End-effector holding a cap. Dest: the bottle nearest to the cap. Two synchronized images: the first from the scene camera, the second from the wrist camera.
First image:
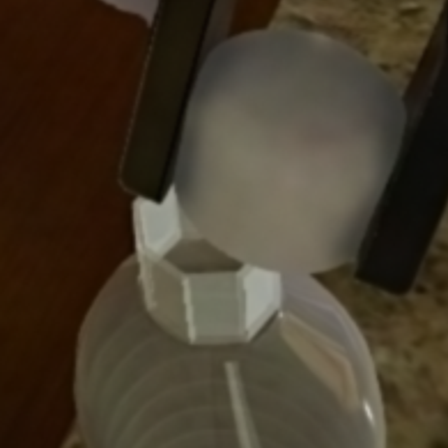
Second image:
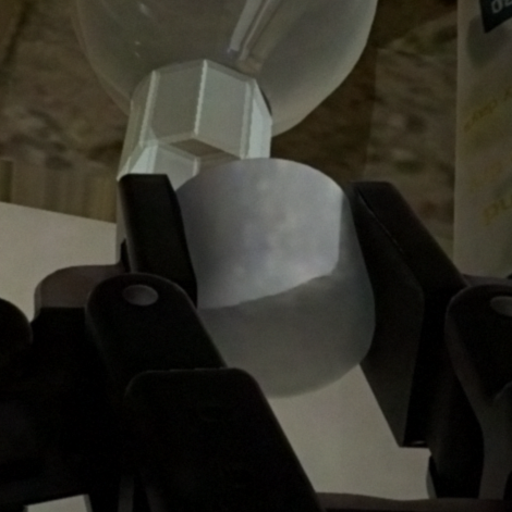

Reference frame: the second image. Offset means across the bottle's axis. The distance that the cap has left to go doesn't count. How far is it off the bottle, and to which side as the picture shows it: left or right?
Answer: 10.1 mm to the right
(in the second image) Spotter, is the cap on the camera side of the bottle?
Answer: Yes
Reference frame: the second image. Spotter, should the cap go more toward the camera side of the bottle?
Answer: No
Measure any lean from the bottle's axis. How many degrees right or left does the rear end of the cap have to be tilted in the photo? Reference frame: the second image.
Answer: 10.5° left.
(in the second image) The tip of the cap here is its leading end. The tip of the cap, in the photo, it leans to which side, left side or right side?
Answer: left
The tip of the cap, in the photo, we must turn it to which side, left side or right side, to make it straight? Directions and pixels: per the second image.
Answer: right
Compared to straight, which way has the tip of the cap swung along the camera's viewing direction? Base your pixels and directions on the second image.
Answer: Away from the camera
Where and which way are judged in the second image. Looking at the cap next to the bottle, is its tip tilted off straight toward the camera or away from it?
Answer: Its tip is tilted off away from the camera.
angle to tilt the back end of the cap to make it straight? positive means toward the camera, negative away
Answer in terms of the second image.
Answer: -2.0°
